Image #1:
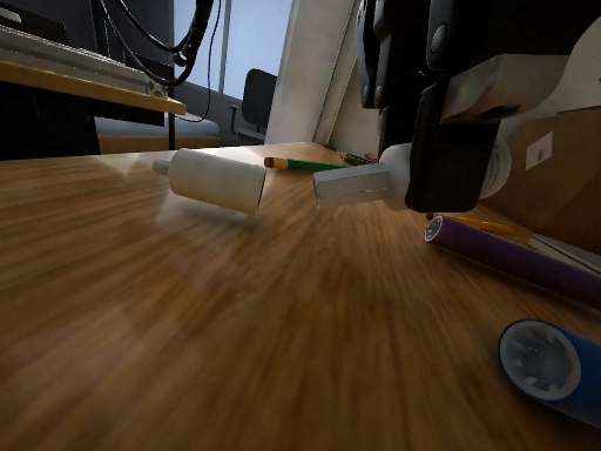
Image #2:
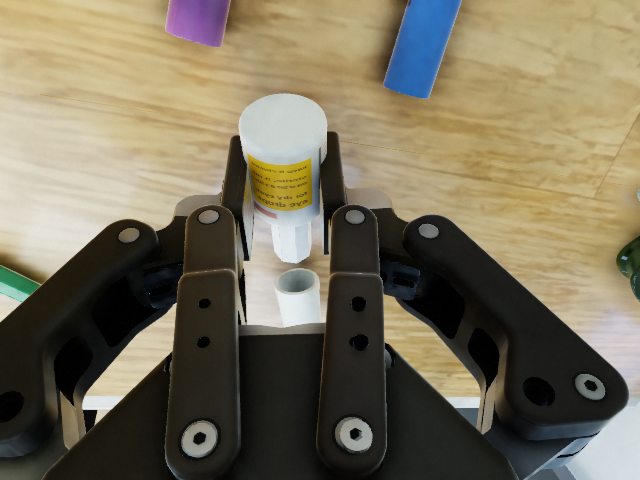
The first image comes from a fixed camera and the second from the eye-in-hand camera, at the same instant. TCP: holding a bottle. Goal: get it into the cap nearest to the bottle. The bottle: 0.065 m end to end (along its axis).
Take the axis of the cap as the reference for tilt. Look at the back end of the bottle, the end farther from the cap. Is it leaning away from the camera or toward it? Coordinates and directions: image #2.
Toward it
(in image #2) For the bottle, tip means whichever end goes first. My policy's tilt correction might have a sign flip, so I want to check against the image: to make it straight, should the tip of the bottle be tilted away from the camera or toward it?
The tip should be tilted toward the camera.
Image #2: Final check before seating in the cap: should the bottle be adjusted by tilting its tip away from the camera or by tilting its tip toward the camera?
It should be adjusted by tilting its tip 24° toward the camera.
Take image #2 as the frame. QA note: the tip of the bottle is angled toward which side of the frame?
Left
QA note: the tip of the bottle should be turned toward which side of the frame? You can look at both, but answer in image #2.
Right
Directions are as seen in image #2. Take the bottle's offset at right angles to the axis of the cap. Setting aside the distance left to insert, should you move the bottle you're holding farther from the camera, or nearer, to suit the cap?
Farther
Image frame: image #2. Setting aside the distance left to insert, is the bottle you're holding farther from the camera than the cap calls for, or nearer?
Nearer
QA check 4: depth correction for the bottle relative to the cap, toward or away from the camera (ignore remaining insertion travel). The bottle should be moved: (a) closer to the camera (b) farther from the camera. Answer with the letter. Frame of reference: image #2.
b
